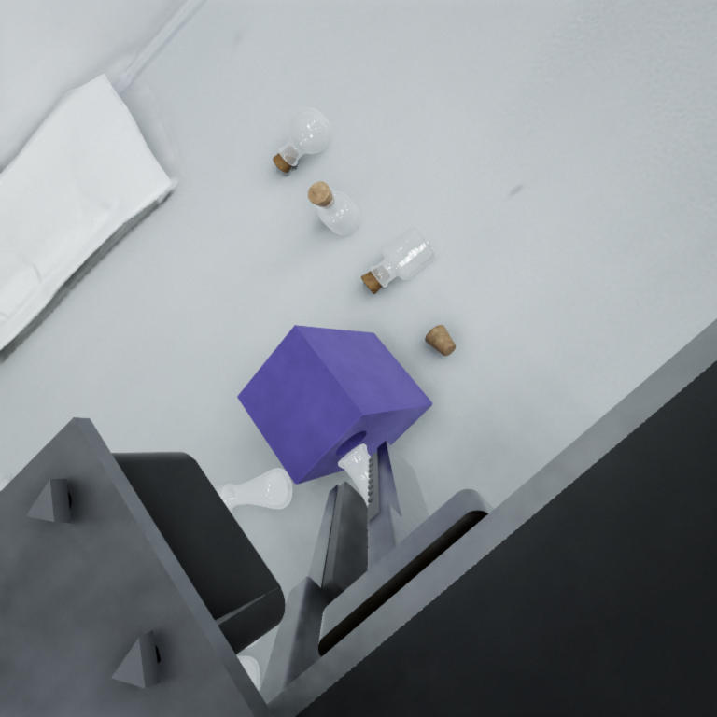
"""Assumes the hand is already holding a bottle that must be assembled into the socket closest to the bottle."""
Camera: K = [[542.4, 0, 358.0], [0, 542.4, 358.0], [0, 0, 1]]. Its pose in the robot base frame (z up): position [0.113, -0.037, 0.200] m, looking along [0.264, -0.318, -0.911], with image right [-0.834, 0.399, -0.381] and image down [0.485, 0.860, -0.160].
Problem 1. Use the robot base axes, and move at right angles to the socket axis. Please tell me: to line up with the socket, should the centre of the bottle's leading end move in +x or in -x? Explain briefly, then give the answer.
Move right ≈ 1.9 mm, along [-0.93, -0.22, -0.31]
Move away from the camera ≈ 3.4 mm, along [0.30, 0.07, -0.95]
x: 1.9 × -0.93 + 3.4 × 0.3 = -0.7 mm
Final answer: -x
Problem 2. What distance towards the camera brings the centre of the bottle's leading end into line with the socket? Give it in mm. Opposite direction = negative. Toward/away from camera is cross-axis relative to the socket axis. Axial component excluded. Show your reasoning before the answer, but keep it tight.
Leading end at (350, 452), socket at (351, 443)
Gap along the axis ≈ 3.2 mm
Pushed straight in, it lands at (344, 444)
Its miss has a component of 2.9 px towards the camera
Scale that way ≈ 0.86 px/mm
Offset = 2.9 / 0.86 = 3.4 mm
Final answer: -3.4
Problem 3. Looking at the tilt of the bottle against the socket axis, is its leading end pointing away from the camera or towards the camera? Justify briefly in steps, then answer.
If it were straight, the bottle would be seen about 76° from end-on
It's seen about 83° from end-on
Its rear end leans 83 - 76 = 7° away from the camera, so its leading end points towards the camera
Final answer: Towards
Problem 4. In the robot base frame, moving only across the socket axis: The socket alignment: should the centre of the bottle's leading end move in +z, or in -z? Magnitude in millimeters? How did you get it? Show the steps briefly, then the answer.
Move right ≈ 1.9 mm, along [-0.93, -0.22, -0.31]
Move away from the camera ≈ 3.4 mm, along [0.30, 0.07, -0.95]
z: 1.9 × -0.31 + 3.4 × -0.95 = -3.8 mm
Final answer: -z, 3.8 mm
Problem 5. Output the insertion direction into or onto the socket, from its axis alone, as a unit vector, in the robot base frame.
[0.23, -0.97, 0.00]
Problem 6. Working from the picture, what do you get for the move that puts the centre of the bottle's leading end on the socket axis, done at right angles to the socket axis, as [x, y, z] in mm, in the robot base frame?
[-0.7, -0.2, -3.8]
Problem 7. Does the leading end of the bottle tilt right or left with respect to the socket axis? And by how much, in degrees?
0 degrees
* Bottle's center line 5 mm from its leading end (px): (360, 466)
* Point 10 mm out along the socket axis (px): (369, 468)
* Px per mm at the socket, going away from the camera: 0.8
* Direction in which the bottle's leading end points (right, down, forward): [-0.60, -0.76, 0.26]
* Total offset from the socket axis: 3.9 mm
